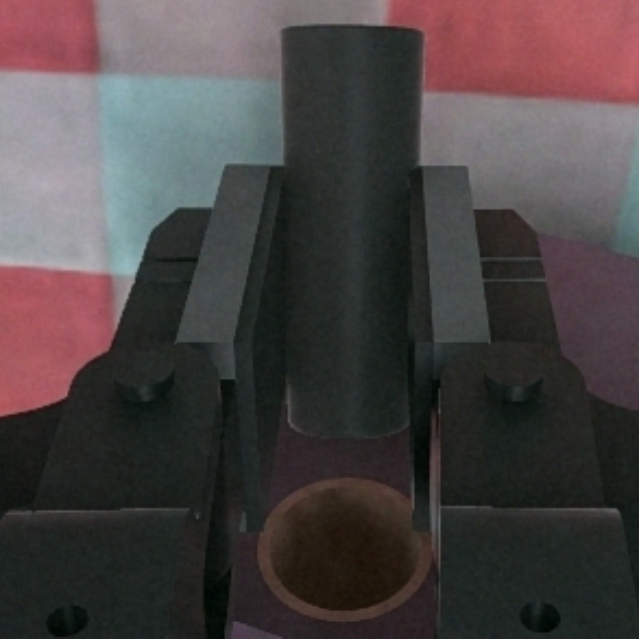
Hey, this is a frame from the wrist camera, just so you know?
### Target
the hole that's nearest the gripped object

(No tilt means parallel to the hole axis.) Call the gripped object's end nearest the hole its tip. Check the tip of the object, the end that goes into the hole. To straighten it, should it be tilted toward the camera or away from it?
Away from it

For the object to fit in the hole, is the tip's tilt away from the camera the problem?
No

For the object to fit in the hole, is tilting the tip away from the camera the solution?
Yes

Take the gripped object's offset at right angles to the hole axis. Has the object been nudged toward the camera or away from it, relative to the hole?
Away from it

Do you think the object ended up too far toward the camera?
No

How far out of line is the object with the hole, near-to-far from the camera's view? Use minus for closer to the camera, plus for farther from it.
+6 mm
